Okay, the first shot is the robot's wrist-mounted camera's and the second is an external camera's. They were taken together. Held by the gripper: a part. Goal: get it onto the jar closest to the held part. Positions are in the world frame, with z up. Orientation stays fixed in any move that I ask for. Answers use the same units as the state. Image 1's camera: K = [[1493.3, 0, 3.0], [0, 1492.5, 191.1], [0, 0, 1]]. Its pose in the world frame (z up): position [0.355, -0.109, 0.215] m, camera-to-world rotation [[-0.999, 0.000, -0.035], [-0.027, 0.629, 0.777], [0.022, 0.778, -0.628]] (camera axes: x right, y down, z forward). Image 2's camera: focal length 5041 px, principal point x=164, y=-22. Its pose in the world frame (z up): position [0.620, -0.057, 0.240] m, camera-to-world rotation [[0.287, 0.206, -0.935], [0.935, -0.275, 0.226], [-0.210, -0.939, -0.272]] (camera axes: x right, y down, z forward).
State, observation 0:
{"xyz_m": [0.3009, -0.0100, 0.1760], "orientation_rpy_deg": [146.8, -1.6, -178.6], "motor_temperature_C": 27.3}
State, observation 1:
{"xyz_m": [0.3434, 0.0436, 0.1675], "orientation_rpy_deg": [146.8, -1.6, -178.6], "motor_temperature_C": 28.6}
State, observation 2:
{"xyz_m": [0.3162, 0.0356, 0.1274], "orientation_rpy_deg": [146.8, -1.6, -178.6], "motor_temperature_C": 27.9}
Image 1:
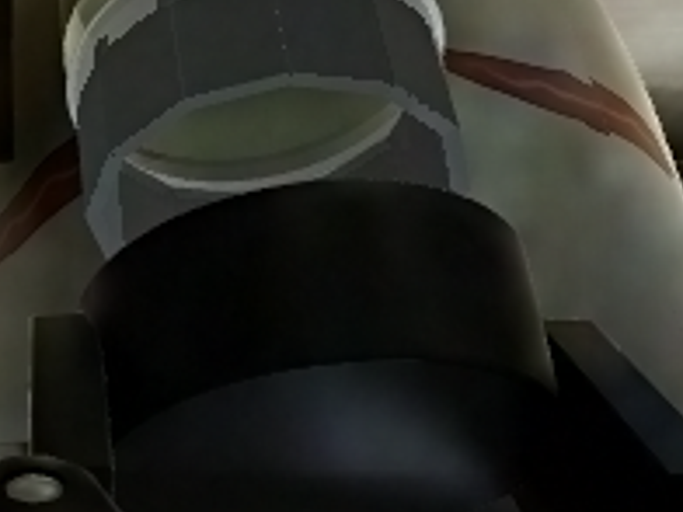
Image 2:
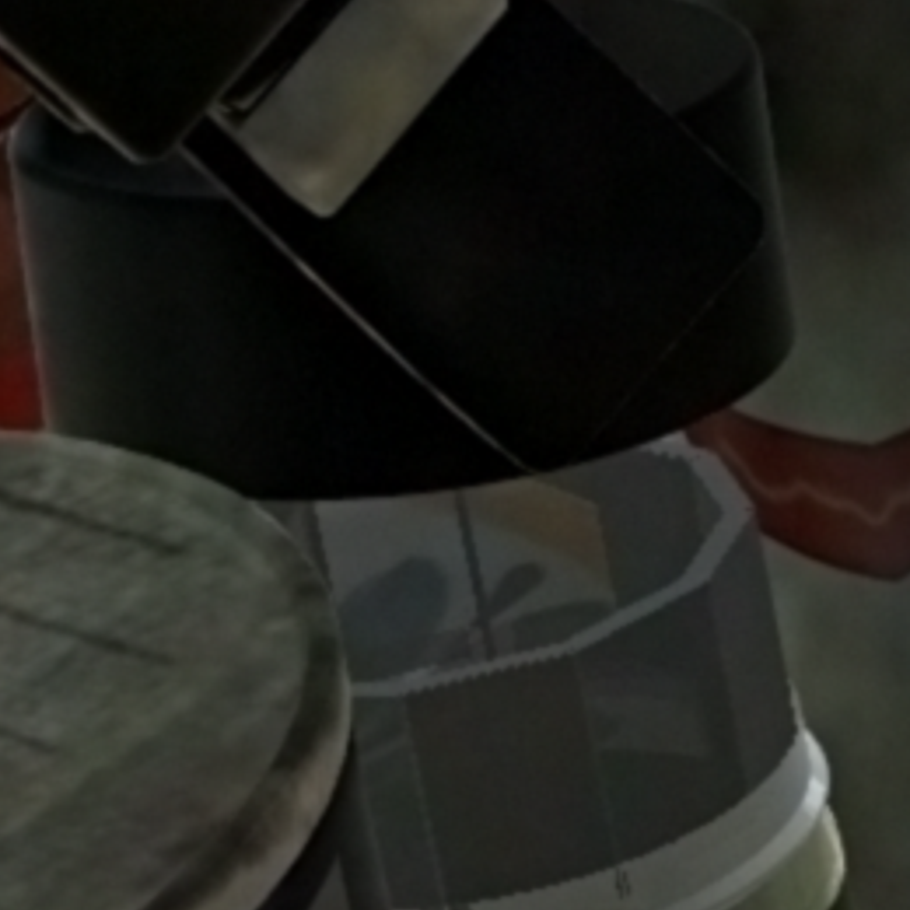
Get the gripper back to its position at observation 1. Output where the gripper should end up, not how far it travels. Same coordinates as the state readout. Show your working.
Now at [0.3162, 0.0356, 0.1274]
Move by [0.0272, 0.0080, 0.0401]
x: 0.3162 + 0.0272 = 0.3434
y: 0.0356 + 0.0080 = 0.0436
z: 0.1274 + 0.0401 = 0.1675
=> [0.3434, 0.0436, 0.1675]
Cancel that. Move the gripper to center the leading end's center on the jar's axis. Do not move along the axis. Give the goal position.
[0.3170, 0.0332, 0.1274]
